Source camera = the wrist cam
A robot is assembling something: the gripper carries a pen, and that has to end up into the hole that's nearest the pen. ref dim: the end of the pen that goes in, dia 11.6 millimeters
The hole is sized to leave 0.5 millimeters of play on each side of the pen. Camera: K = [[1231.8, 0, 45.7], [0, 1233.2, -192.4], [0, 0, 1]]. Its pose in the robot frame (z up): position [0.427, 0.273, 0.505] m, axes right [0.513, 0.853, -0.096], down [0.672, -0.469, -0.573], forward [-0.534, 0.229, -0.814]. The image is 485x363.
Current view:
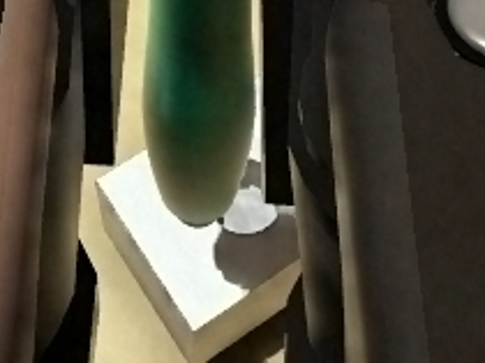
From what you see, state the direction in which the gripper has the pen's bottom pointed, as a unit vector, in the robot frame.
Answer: [0.02, -0.01, -1.00]
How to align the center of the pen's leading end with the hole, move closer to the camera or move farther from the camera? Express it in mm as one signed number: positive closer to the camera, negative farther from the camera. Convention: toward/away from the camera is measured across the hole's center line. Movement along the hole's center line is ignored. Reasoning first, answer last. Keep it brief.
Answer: Bottom at (196, 206), hole at (242, 194)
Gap along the axis ≈ 20.1 mm
Pushed straight in, it lands at (196, 245)
Its miss has a component of 56.2 px closer to the camera
Scale that way ≈ 6.22 px/mm
Offset = 56.2 / 6.22 = 9.0 mm
Answer: -9.0
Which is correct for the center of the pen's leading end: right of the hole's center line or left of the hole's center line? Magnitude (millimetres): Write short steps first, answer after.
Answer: Bottom at (196, 206), hole at (242, 194)
Gap along the axis ≈ 20.1 mm
Pushed straight in, it lands at (196, 245)
Its miss has a component of 43.2 px left
Scale that way ≈ 6.27 px/mm
Offset = 43.2 / 6.27 = 6.9 mm
Answer: 6.9 mm left
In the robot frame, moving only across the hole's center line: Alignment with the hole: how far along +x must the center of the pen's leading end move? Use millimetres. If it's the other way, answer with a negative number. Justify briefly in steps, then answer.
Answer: Move right ≈ 6.9 mm, along [0.63, 0.78, 0.00]
Move farther from the camera ≈ 9.0 mm, along [-0.78, 0.63, 0.00]
x: 6.9 × 0.63 + 9.0 × -0.78 = -2.7 mm
Answer: -2.7
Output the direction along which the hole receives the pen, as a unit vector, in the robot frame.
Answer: [0.00, 0.00, -1.00]
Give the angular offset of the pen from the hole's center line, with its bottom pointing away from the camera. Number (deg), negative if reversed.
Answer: -1
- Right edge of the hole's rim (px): (281, 198)
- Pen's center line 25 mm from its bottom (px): (197, 143)
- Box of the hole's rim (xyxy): [204, 157, 281, 233]
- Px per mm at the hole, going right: 6.2
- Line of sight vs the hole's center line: 18°
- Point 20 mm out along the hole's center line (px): (247, 152)
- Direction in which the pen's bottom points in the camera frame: [0.09, 0.59, 0.80]
